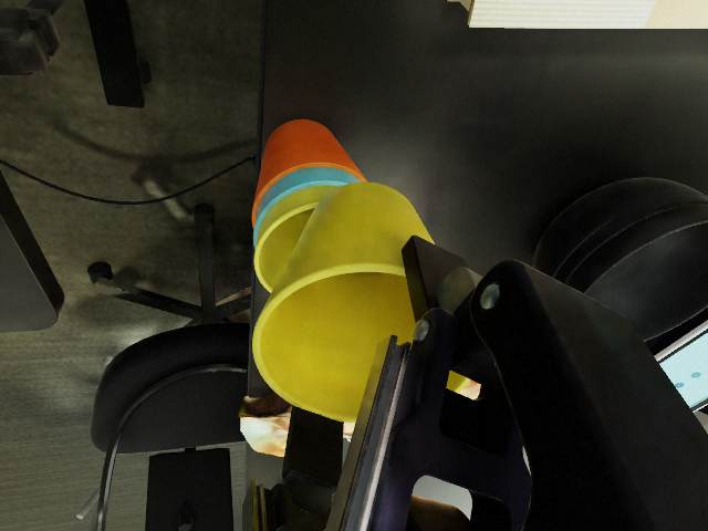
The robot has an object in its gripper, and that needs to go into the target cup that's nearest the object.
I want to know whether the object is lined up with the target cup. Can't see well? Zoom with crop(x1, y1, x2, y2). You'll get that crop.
crop(240, 40, 660, 460)
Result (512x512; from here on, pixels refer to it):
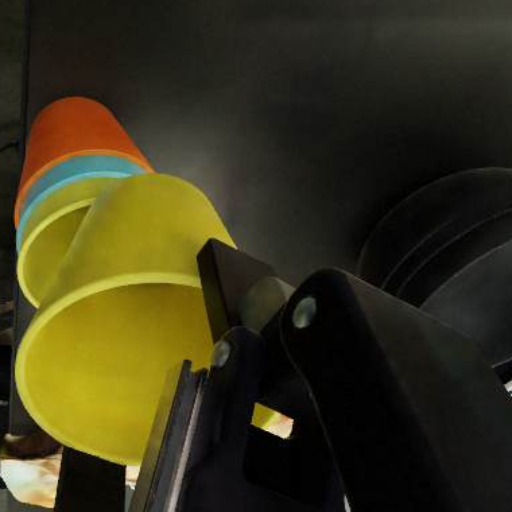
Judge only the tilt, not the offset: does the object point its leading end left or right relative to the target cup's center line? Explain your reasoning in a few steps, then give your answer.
Leading end at (151, 232)
50 mm back along its center line: (152, 310)
If it were straight, that would be at (182, 322)
The difference has a component of 26.0 px left
At about 2.91 px/mm, that's 26.0 / 2.91 = 8.9 mm
Its tail end leans asin(8.9 / 50) = 10° that way, so its leading end points right
Answer: right
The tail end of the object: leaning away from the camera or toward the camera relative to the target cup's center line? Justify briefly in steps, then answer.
If it were straight, the object would be seen about 42° from end-on
It's seen about 31° from end-on
Its tail end leans 42 - 31 = 11° toward the camera, so its leading end points away from the camera
Answer: toward
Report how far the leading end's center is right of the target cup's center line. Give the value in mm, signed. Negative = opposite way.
23.8
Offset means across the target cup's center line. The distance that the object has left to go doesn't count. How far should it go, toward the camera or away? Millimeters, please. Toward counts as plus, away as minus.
-21.3 mm
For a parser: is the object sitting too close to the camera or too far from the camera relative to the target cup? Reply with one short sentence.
It is too close to the camera.
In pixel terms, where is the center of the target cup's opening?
(104, 268)
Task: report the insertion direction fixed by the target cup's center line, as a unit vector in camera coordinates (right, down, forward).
[-0.20, -0.69, 0.70]
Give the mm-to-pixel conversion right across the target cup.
2.2
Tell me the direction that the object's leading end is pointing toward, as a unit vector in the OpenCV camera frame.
[0.01, -0.59, 0.81]
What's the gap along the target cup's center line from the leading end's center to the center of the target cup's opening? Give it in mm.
9.1 mm
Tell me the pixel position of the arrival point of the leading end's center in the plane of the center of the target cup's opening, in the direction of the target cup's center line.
(146, 219)
